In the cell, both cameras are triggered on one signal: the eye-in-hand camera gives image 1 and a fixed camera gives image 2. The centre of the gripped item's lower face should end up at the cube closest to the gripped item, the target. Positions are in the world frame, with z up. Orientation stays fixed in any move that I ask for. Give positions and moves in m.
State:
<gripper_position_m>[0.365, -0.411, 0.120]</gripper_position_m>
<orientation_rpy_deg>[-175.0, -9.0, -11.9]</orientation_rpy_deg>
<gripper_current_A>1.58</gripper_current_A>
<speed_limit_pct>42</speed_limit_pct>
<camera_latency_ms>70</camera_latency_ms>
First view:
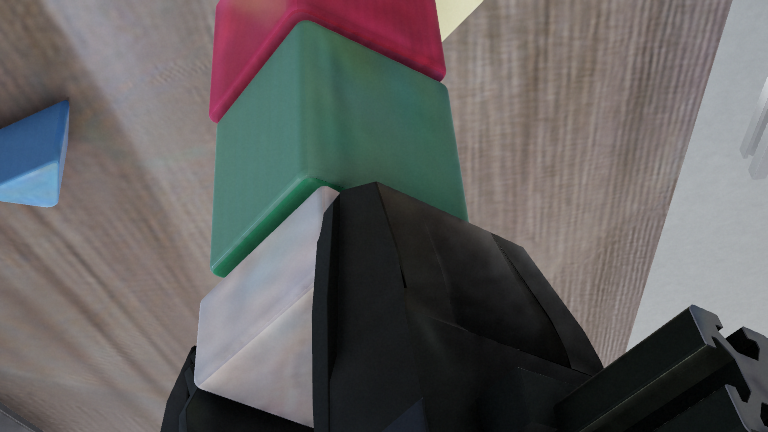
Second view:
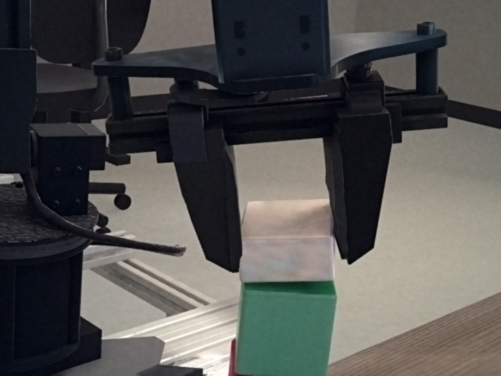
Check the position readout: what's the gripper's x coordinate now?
0.365

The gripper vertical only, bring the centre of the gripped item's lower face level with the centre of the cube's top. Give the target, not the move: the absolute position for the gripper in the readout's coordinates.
[0.365, -0.411, 0.115]
